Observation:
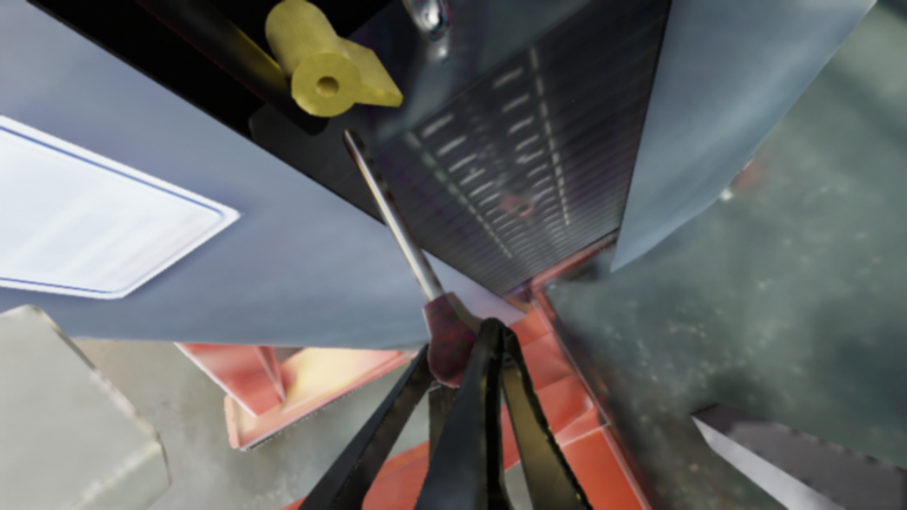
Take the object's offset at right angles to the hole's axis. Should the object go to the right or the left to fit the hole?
It should go to the right.

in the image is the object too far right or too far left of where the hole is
too far left

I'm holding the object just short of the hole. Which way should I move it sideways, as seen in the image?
Right.

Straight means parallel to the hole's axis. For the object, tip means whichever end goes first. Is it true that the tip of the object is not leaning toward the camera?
No
